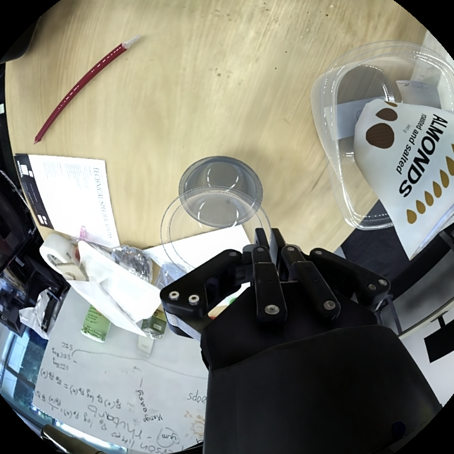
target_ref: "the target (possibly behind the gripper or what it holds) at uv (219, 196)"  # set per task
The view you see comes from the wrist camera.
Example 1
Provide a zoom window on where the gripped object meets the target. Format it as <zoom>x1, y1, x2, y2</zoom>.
<zoom>160, 130, 330, 300</zoom>
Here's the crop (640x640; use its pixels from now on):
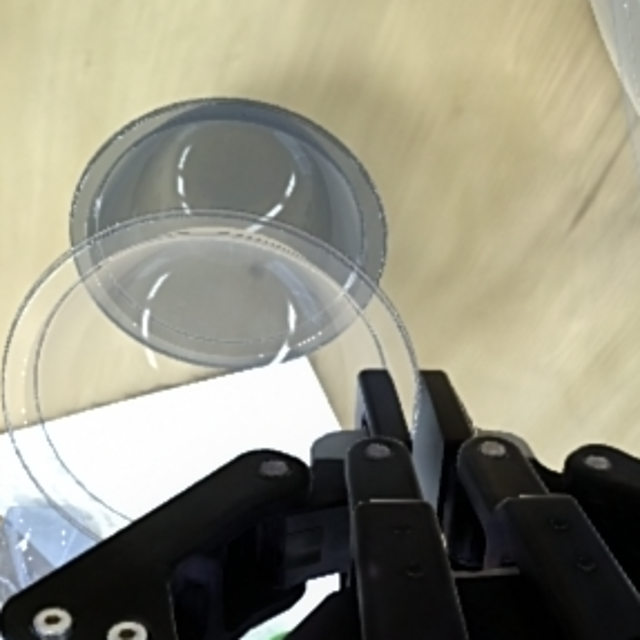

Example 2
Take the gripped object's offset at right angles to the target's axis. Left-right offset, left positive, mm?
-1.7 mm

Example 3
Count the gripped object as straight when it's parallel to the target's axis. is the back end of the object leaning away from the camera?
no

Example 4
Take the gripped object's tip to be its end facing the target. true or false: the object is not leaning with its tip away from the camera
false

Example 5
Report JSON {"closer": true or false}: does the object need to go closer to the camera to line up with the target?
{"closer": true}

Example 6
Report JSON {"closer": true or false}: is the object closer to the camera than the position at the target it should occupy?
{"closer": false}
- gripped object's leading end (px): (221, 322)
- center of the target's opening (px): (225, 251)
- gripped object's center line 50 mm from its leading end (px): (207, 412)
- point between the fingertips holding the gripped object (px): (393, 405)
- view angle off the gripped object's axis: 25°
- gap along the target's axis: 19.4 mm
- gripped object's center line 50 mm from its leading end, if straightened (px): (203, 453)
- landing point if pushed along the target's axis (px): (226, 283)
